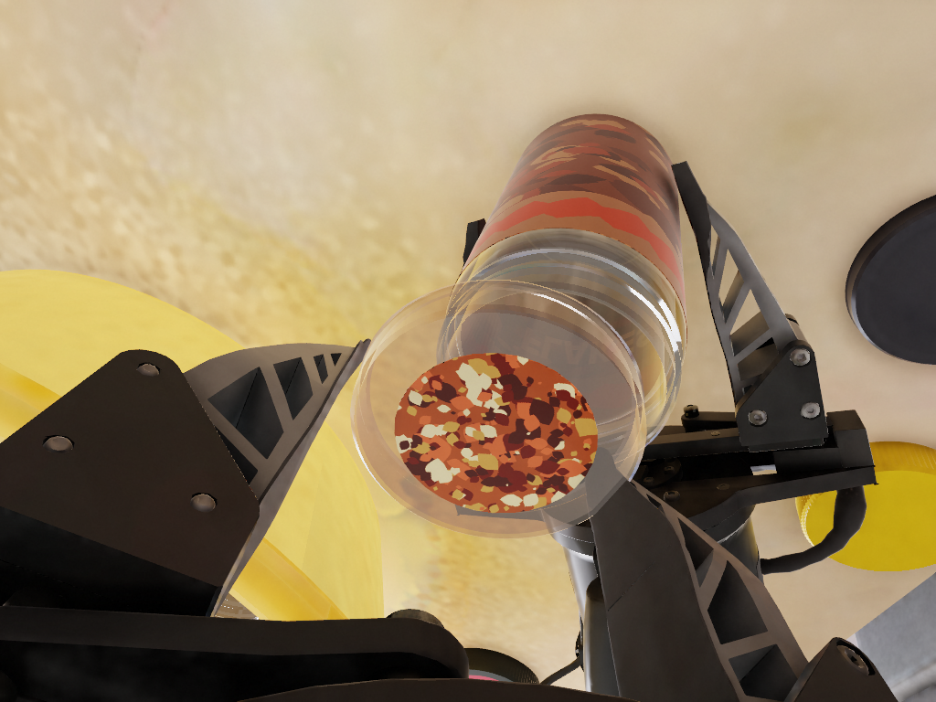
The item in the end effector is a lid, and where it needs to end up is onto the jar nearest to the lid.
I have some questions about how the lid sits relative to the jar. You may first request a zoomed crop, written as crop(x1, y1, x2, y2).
crop(260, 160, 770, 670)
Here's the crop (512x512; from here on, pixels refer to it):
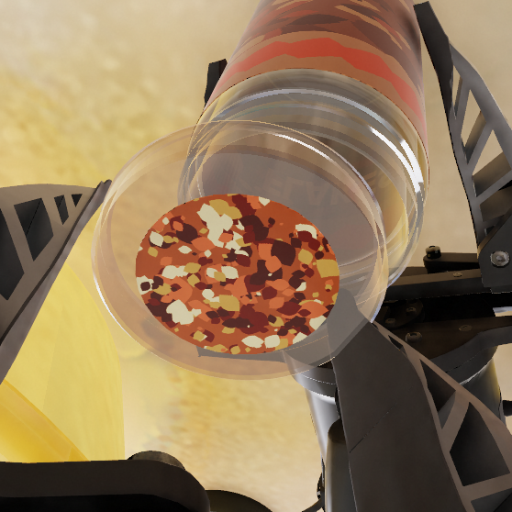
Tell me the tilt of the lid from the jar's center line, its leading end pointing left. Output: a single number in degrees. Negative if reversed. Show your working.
Leading end at (239, 247)
10 mm back along its center line: (236, 274)
If it were straight, that would be at (230, 276)
The difference has a component of 5.3 px right
At about 4.57 px/mm, that's 5.3 / 4.57 = 1.2 mm
Its back end leans asin(1.2 / 10) = 7° that way, so its leading end points left
Answer: 7
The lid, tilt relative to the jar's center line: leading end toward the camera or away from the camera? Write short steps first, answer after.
Leading end at (239, 247)
10 mm back along its center line: (236, 274)
If it were straight, that would be at (230, 276)
The difference has a component of 3.1 px toward the camera
At about 3.27 px/mm, that's 3.1 / 3.27 = 0.9 mm
Its back end leans asin(0.9 / 10) = 5° that way, so its leading end points away from the camera
Answer: away
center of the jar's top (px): (291, 229)
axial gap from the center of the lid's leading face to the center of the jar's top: 10.2 mm
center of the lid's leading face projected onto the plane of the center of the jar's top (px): (247, 220)
